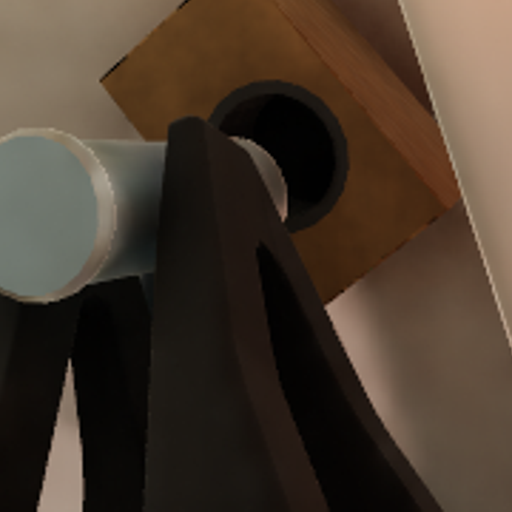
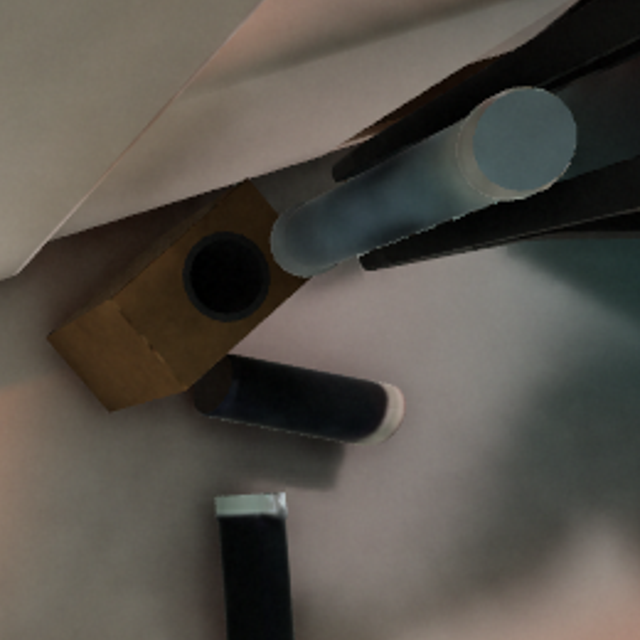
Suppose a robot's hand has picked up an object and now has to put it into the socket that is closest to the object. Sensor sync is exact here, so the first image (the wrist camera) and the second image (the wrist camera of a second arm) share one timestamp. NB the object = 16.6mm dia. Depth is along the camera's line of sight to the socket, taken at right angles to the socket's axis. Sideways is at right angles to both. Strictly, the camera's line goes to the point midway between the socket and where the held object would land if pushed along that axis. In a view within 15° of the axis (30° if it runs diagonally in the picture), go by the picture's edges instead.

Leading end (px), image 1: [230, 199]
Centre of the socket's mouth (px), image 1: [272, 157]
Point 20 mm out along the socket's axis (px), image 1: [231, 173]
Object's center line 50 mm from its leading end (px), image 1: [30, 214]
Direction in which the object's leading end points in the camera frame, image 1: [0.45, 0.12, 0.88]
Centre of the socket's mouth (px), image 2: [226, 276]
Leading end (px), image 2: [306, 240]
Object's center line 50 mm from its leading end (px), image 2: [523, 140]
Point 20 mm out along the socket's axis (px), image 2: [285, 247]
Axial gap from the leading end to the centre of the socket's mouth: 22 mm
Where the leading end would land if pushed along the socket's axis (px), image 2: [238, 274]
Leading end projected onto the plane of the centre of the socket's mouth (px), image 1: [277, 177]
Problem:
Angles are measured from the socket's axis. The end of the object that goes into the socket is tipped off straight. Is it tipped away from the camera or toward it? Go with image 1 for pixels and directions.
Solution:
toward
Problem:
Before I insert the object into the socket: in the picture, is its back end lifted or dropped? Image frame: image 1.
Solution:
Lifted
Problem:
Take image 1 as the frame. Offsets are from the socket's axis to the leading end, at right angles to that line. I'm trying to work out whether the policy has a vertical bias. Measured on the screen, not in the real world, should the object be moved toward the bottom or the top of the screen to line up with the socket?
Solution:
Top
